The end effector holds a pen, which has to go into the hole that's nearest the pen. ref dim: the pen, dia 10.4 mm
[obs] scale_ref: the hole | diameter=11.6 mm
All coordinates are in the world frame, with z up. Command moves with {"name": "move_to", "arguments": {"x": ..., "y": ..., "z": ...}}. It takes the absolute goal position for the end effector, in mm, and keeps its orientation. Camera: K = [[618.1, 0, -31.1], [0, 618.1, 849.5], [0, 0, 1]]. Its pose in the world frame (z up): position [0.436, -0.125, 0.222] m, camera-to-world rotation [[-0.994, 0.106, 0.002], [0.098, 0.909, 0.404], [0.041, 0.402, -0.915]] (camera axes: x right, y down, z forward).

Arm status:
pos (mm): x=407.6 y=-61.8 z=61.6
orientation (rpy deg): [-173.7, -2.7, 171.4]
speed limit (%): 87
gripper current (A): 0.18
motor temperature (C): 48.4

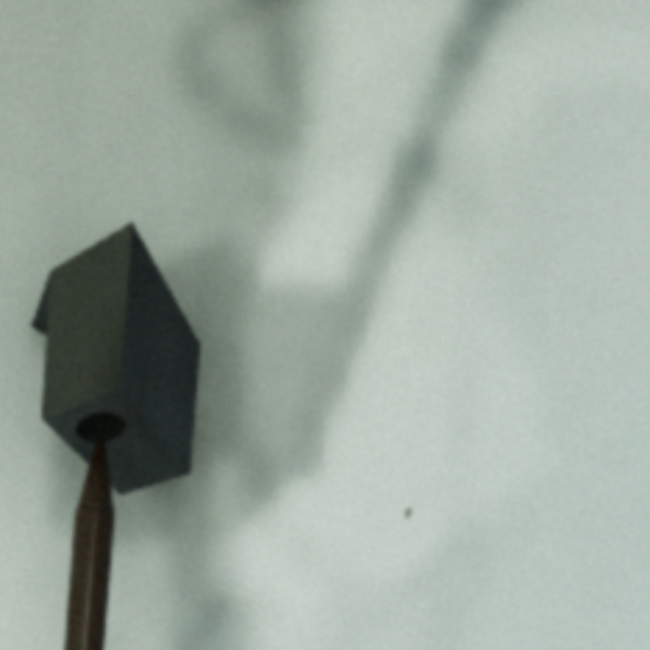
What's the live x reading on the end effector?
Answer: 407.6 mm

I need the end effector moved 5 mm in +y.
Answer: {"name": "move_to", "arguments": {"x": 407.6, "y": -56.8, "z": 61.6}}

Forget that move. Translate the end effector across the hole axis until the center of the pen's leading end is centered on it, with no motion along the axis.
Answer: {"name": "move_to", "arguments": {"x": 408.3, "y": -63.2, "z": 65.1}}
